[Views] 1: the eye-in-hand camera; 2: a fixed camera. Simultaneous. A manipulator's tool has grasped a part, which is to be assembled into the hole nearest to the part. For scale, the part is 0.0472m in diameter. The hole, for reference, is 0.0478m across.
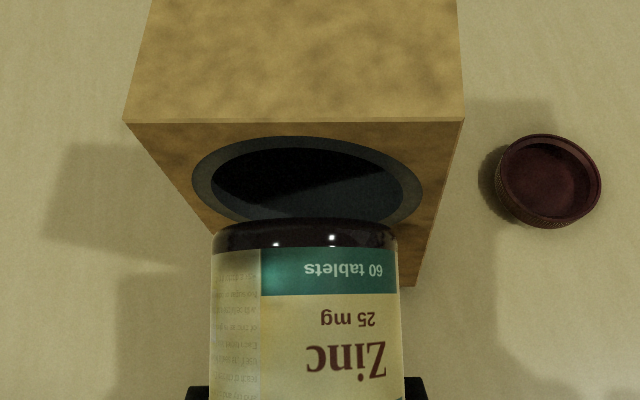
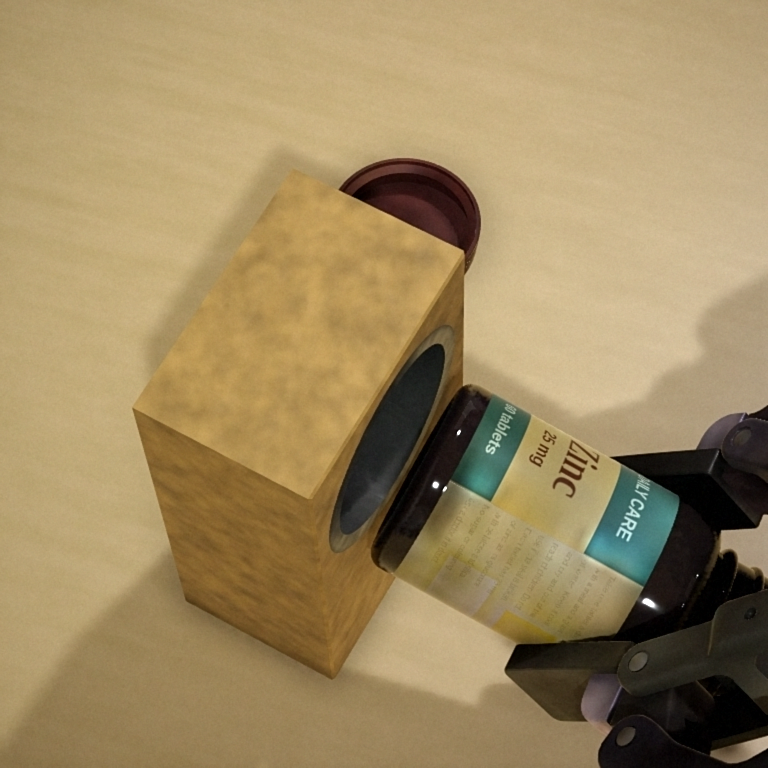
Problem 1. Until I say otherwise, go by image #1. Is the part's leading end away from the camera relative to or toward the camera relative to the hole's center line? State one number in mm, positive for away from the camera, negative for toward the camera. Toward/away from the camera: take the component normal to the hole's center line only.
7.3
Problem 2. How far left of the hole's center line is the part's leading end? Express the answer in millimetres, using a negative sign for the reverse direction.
0.0
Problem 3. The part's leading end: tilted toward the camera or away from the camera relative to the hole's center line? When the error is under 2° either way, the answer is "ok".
toward
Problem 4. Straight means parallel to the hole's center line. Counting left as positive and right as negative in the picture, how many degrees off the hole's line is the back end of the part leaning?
-5°
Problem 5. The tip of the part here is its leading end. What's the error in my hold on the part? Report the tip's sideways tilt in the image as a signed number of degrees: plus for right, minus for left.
-5°
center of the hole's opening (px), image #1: (307, 196)
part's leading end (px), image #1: (304, 229)
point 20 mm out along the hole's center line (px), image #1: (301, 273)
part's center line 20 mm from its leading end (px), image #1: (305, 308)
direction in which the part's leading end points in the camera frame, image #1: [-0.02, -0.98, 0.20]
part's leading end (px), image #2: (414, 468)
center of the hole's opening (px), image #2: (393, 439)
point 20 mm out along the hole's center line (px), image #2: (471, 479)
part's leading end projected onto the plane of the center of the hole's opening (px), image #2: (391, 456)
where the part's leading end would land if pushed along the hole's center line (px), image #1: (306, 208)
